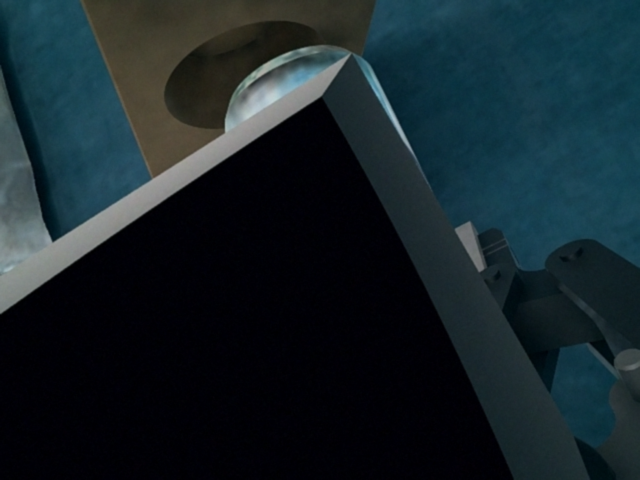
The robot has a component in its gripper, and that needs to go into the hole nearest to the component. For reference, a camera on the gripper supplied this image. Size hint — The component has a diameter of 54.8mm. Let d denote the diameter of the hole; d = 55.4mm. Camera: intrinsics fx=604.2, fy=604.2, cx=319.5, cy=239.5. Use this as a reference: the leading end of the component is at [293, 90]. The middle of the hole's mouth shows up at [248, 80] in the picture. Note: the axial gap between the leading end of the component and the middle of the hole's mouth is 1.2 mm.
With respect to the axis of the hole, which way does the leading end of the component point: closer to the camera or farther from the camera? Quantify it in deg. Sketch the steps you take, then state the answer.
Leading end at [293, 90]
10 mm back along its center line: [303, 114]
If it were straight, that would be at [303, 114]
The difference has a component of 0.2 px farther from the camera
At about 1.36 px/mm, that's 0.2 / 1.36 = 0.1 mm
Its back end leans asin(0.1 / 10) = 1° that way, so its leading end points closer to the camera
=> Closer, 1°
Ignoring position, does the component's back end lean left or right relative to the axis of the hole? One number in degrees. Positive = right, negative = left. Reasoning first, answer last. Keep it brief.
Leading end at [293, 90]
10 mm back along its center line: [303, 114]
If it were straight, that would be at [303, 114]
The difference has a component of 0.7 px right
At about 2.92 px/mm, that's 0.7 / 2.92 = 0.2 mm
Its back end leans asin(0.2 / 10) = 1° that way, so its leading end points left
=> 1
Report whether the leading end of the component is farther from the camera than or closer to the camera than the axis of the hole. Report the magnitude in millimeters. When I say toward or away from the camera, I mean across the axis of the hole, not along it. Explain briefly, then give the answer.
Leading end at [293, 90], hole at [248, 80]
Gap along the axis ≈ 1.2 mm
Pushed straight in, it lands at [292, 87]
Its miss has a component of 23.0 px farther from the camera
Scale that way ≈ 1.58 px/mm
Offset = 23.0 / 1.58 = 14.6 mm
=> Farther, 14.6 mm
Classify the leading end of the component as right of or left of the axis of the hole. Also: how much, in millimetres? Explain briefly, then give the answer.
Leading end at [293, 90], hole at [248, 80]
Gap along the axis ≈ 1.2 mm
Pushed straight in, it lands at [292, 87]
Its miss has a component of 37.7 px right
Scale that way ≈ 2.97 px/mm
Offset = 37.7 / 2.97 = 12.7 mm
=> Right, 12.7 mm
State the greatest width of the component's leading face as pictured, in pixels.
141 px
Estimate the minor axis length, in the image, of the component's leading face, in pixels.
70 px
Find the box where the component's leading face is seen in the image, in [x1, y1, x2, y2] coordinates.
[226, 43, 357, 130]
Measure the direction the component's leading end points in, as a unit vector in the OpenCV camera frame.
[-0.38, -0.89, 0.26]
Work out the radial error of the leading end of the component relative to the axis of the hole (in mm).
19.3 mm
